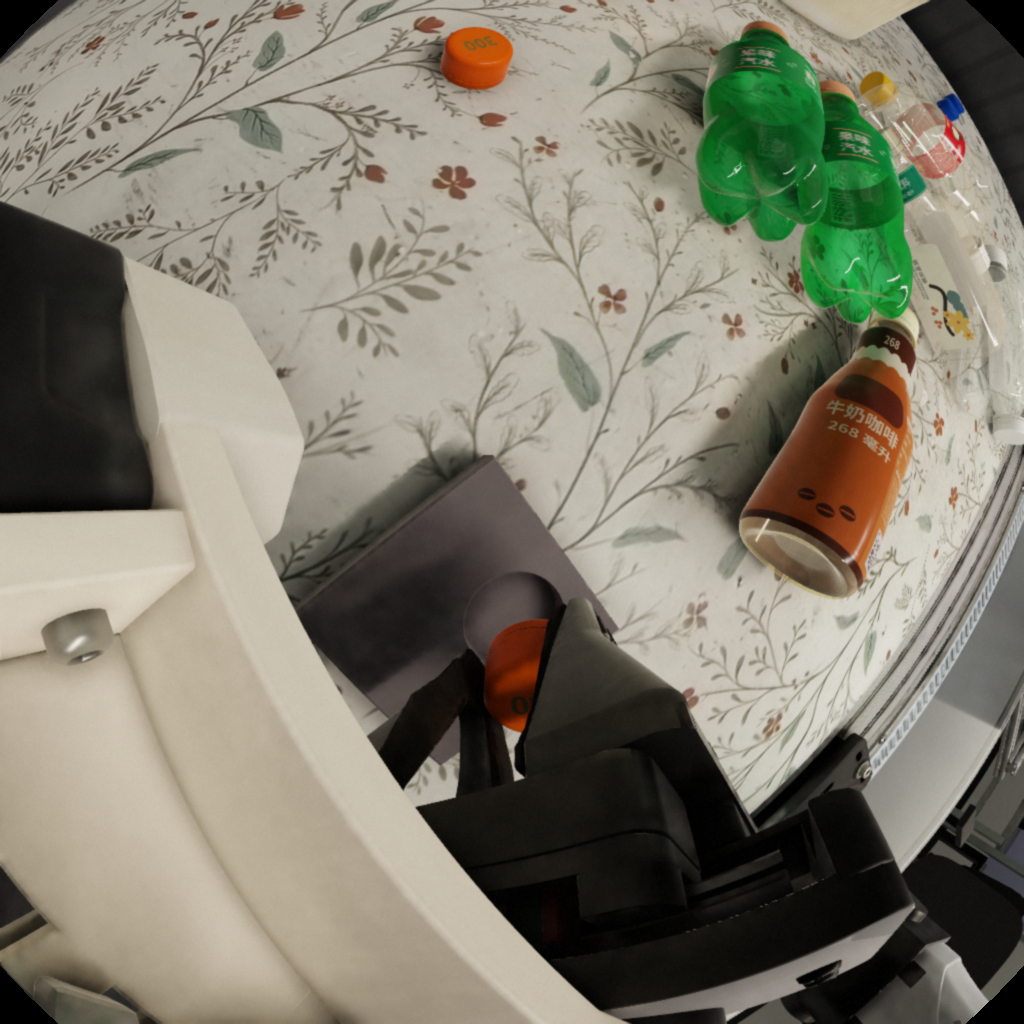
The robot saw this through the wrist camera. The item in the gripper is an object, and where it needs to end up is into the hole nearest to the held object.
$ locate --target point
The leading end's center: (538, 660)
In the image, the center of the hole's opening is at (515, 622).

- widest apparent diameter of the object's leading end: 103 px
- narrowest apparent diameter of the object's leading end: 77 px
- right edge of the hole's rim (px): (565, 617)
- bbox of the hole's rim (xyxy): [463, 571, 565, 669]
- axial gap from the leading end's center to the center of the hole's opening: 27.4 mm
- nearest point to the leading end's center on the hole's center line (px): (537, 653)
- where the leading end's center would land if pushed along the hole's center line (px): (516, 627)

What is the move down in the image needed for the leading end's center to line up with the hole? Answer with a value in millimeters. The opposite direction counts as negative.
-2.1

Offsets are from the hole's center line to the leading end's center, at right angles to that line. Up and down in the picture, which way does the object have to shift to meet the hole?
Up

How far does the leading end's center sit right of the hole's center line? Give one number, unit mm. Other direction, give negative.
0.3

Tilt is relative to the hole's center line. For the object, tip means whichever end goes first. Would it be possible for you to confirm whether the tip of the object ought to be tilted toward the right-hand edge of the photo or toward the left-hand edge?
It ought to be tilted toward the left-hand edge.

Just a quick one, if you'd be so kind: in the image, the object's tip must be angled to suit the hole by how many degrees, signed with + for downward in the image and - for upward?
+16°

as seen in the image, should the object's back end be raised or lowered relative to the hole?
it should be raised.
